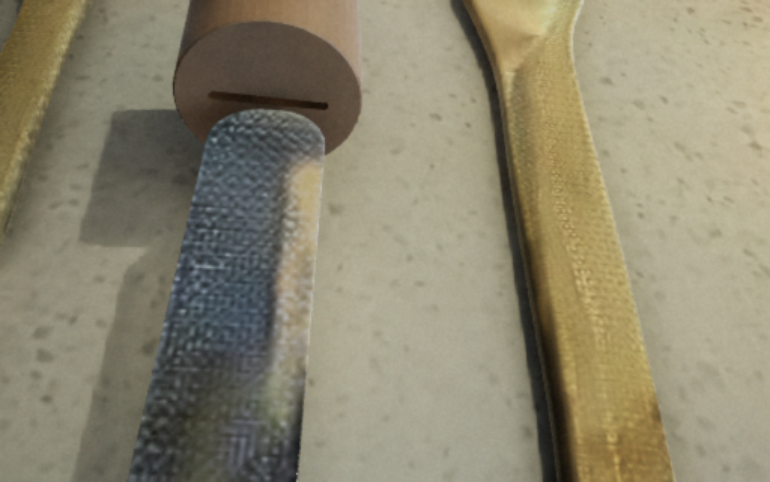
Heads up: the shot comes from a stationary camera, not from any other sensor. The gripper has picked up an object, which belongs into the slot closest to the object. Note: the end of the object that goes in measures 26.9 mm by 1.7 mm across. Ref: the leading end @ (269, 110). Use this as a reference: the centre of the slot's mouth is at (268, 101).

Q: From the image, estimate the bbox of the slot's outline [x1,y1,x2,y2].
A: [208, 90, 328, 109]
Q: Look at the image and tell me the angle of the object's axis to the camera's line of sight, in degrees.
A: 43
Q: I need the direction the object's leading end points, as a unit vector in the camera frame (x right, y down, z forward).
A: [-0.01, -0.78, 0.62]
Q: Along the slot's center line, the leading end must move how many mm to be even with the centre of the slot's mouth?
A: 3.3 mm
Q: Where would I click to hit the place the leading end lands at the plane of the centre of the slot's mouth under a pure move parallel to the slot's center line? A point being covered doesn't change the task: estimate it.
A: (269, 101)
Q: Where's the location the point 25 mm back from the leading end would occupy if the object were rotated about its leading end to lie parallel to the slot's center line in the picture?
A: (262, 188)
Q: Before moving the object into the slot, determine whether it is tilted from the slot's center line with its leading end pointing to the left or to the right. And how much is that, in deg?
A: 1° right
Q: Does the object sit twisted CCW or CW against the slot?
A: It sits twisted 6° CCW.
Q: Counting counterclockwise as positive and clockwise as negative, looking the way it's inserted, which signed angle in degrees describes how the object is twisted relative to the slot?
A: 6°
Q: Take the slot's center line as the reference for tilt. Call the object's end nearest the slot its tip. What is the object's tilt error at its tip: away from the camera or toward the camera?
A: The tip is off by 3° toward the camera.
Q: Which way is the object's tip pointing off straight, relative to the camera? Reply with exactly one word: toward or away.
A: toward
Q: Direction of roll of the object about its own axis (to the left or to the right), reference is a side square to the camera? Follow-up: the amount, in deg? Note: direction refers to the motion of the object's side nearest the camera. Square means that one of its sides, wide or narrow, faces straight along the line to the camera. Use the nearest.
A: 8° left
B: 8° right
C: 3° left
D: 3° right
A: A
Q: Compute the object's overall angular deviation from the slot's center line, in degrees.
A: 3
